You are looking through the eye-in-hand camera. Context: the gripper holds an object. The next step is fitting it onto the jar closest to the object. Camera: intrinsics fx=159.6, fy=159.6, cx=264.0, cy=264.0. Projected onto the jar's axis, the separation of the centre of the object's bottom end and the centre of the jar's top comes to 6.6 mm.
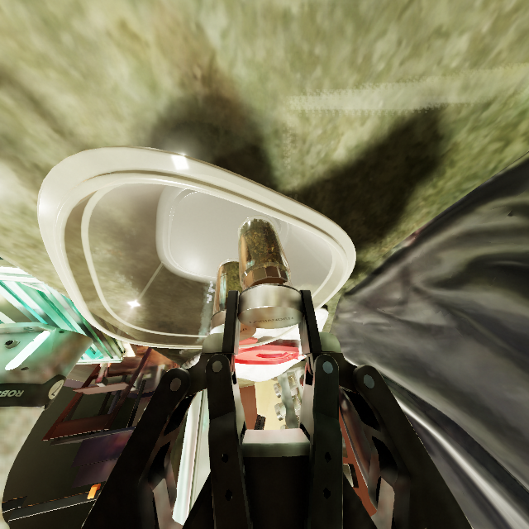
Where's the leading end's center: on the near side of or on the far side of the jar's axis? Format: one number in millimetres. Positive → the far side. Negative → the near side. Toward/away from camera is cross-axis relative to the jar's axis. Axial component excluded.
-2

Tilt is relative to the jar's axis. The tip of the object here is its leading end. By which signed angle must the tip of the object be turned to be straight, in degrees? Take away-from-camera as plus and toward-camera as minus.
+7°

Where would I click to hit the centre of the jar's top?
(268, 293)

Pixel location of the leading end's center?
(270, 299)

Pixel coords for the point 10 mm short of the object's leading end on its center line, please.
(270, 313)

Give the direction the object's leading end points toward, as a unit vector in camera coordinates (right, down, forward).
[-0.02, -0.80, 0.61]

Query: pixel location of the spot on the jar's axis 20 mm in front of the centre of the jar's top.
(273, 318)

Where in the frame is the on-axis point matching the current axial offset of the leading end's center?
(269, 300)

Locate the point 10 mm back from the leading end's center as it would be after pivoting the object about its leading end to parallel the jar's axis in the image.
(272, 312)

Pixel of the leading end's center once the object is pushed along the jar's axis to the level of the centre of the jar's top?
(268, 291)
